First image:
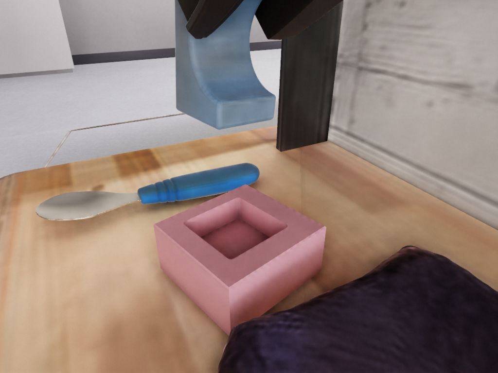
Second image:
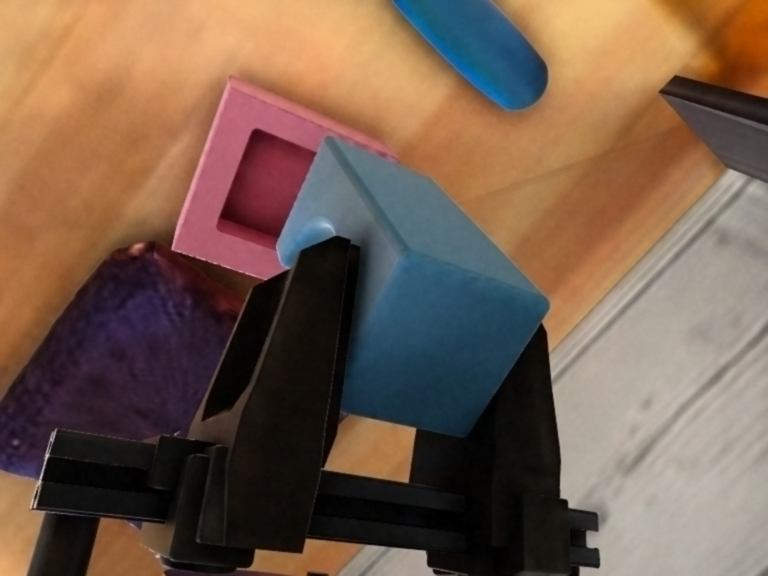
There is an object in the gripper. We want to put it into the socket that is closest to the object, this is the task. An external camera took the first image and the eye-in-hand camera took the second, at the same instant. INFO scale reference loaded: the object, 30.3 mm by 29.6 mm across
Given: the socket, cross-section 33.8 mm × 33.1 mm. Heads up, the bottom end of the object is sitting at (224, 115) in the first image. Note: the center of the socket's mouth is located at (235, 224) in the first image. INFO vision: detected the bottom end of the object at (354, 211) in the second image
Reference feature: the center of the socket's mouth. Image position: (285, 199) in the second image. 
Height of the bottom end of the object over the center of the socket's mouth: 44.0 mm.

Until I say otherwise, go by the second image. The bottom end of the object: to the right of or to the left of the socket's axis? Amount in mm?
right, 16 mm
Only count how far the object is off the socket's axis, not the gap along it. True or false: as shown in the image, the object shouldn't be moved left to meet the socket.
False
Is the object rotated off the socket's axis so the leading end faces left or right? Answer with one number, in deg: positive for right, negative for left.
-2
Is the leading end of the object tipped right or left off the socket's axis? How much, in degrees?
left, 2°
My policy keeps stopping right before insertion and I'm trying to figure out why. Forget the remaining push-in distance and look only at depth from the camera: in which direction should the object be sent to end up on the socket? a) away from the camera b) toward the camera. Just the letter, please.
a
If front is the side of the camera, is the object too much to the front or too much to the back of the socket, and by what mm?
Too much to the front, 5 mm.
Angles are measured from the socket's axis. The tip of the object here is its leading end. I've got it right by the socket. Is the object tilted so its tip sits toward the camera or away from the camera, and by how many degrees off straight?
Tip toward the camera, 5°
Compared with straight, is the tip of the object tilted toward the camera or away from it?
The tip is tilted 5° toward the camera.
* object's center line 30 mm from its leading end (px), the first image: (228, 38)
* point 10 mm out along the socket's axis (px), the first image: (234, 205)
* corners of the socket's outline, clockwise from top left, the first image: (181, 222), (238, 196), (289, 226), (230, 260)
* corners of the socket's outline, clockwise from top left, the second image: (253, 126), (356, 168), (314, 263), (214, 229)
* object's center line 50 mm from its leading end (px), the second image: (419, 323)
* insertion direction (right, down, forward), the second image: [-0.21, -0.43, 0.88]
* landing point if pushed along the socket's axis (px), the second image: (329, 164)
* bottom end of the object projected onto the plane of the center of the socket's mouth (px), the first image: (228, 204)
